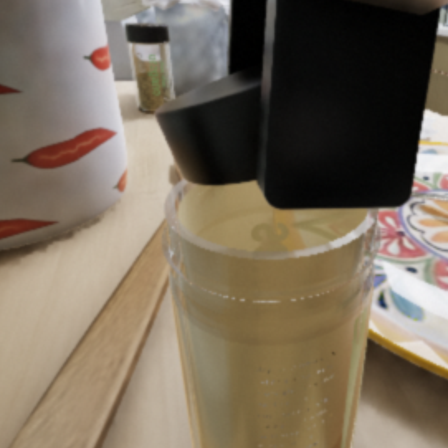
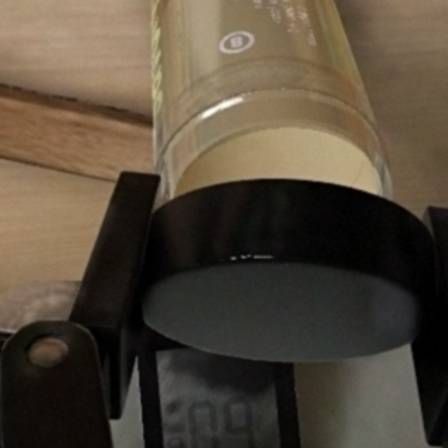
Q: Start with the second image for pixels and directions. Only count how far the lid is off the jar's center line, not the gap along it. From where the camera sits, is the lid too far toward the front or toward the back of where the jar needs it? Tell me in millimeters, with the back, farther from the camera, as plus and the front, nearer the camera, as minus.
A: -5.4 mm
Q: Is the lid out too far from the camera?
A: No
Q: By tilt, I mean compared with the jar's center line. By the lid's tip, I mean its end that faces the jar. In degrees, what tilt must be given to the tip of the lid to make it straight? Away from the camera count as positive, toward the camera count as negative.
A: +16.4°
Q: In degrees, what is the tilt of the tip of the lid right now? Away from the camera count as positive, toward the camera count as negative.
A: -16.4°
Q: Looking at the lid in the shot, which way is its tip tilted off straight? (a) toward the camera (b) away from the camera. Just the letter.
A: a
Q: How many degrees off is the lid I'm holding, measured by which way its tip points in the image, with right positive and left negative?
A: 12.2°
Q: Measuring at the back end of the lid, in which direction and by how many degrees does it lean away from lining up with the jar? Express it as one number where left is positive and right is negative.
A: +12.2°
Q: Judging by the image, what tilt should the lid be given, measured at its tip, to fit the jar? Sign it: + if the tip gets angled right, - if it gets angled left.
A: -12.2°
